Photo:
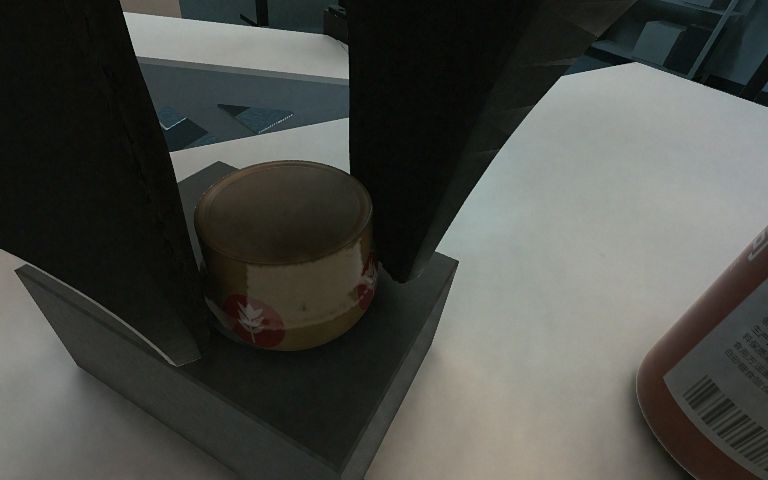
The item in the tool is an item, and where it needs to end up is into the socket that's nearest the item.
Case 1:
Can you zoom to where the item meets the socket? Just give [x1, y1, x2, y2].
[80, 90, 470, 480]
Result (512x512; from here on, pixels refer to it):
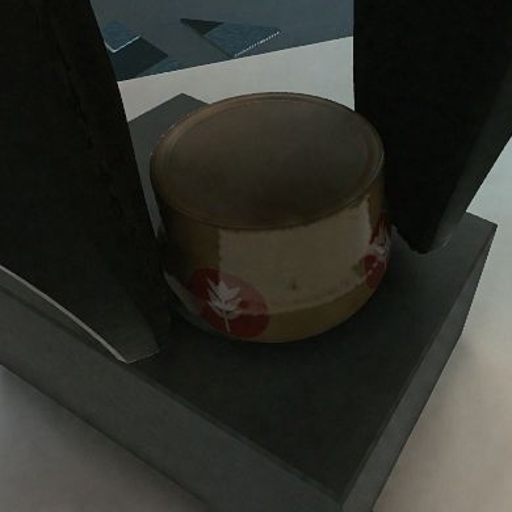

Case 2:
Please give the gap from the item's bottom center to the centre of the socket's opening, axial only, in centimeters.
0.3

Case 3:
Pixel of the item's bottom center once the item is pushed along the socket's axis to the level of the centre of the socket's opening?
(283, 265)

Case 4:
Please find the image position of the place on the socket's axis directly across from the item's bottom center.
(273, 231)

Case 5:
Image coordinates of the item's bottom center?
(282, 251)

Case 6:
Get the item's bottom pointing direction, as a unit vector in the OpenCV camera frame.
[-0.07, 0.75, 0.66]

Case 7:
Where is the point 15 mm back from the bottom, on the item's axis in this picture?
(275, 183)

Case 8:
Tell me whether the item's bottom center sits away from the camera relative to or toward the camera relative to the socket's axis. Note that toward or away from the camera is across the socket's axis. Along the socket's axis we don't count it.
Toward

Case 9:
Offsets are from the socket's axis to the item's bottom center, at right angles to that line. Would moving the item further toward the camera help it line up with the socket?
No

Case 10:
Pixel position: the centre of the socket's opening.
(273, 244)
